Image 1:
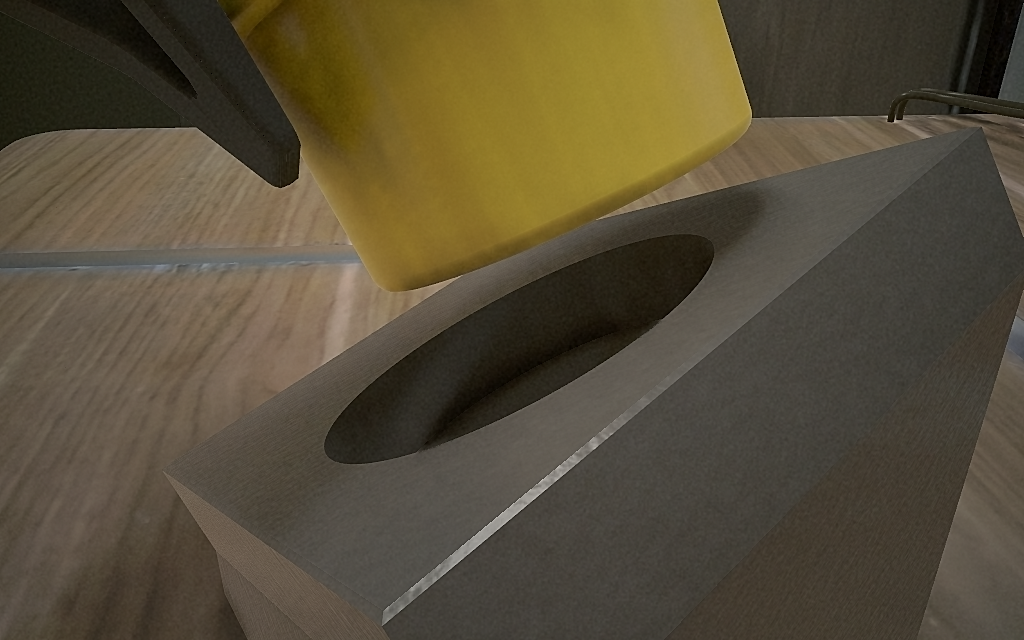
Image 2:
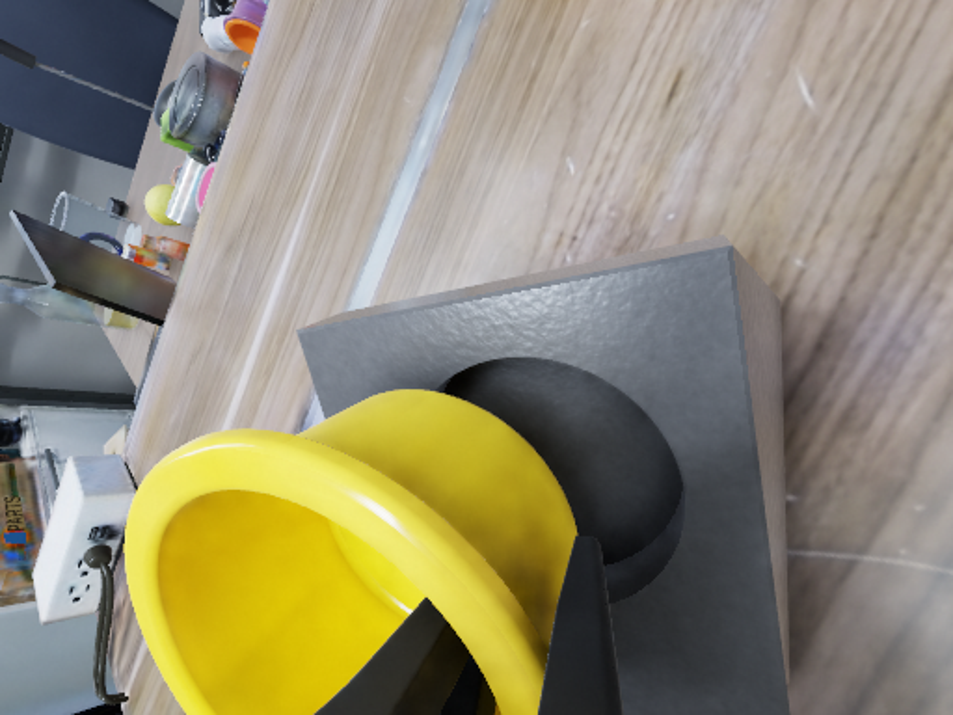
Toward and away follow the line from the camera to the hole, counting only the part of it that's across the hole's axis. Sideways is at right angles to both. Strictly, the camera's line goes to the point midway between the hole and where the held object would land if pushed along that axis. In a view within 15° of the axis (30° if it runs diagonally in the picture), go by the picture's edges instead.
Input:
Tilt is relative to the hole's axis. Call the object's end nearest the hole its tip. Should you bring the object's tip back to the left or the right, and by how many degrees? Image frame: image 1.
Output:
The right, 3°

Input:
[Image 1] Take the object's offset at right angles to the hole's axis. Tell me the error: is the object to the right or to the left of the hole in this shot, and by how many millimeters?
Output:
To the right, 17 millimeters

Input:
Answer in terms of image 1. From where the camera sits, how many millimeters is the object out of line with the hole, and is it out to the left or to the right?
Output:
17 mm, to the right

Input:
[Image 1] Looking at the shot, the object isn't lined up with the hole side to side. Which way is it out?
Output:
Right

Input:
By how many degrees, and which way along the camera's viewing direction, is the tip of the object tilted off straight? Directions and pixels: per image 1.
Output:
2° toward the camera

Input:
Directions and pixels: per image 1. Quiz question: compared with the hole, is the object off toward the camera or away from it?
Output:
Away from it
